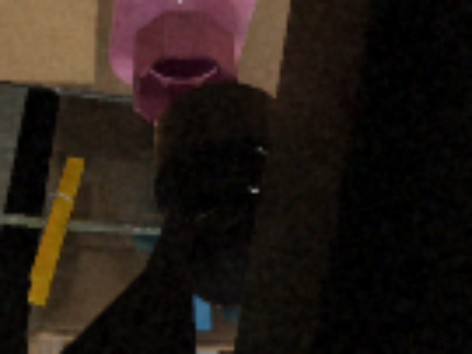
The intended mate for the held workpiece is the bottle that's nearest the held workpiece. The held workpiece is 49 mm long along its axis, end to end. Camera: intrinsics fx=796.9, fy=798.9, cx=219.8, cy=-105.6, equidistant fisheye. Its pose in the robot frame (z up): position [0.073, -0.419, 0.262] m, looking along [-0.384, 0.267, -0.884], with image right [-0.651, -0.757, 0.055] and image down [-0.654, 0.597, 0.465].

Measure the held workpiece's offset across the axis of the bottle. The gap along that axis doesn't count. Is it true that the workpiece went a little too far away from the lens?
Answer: Yes
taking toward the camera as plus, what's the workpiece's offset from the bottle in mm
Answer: -3 mm
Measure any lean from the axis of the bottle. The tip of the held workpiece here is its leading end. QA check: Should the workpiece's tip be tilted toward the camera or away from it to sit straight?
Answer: The tip should be tilted 7° toward the camera.
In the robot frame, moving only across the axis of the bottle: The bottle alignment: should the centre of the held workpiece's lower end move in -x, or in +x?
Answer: +x
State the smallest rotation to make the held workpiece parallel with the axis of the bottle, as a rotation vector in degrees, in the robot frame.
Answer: [-5, -6, 0]
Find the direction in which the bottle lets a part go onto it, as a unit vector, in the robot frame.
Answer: [0.00, 0.00, -1.00]
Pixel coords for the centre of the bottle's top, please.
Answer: (184, 95)
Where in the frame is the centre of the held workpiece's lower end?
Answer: (223, 138)
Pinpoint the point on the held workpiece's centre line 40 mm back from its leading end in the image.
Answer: (234, 248)
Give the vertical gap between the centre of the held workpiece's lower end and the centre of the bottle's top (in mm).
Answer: 14 mm
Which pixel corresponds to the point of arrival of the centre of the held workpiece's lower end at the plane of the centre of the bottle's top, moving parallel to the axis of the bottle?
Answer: (220, 101)
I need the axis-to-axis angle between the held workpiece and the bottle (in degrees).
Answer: 7 degrees
